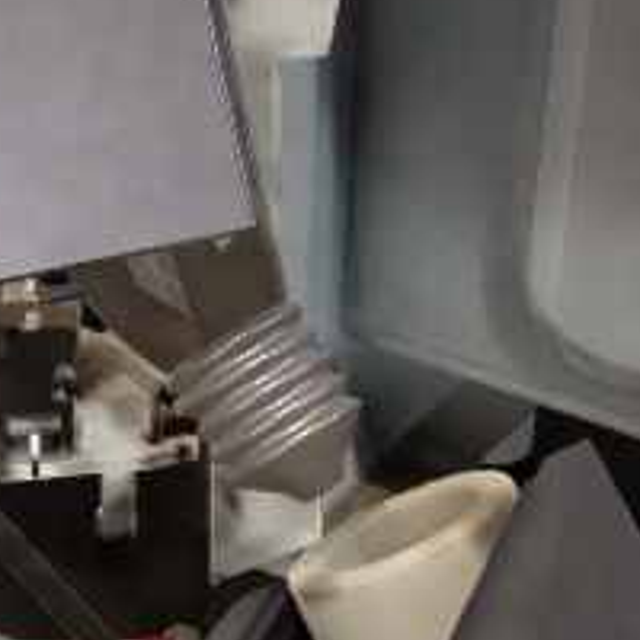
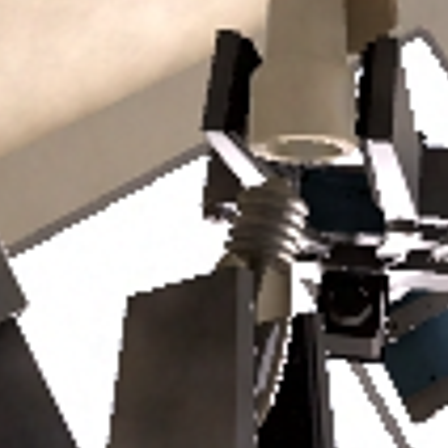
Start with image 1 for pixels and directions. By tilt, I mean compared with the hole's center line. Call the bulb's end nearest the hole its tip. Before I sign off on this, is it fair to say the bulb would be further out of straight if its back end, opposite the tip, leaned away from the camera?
Yes

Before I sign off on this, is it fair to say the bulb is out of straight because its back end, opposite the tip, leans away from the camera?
Yes

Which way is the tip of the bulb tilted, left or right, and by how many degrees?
Right, 7 degrees

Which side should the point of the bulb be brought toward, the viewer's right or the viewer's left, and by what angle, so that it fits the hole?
The viewer's left, 7°

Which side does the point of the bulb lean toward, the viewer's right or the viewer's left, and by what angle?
The viewer's right, 7°

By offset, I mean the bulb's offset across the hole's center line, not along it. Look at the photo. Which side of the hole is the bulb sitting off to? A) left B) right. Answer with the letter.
A
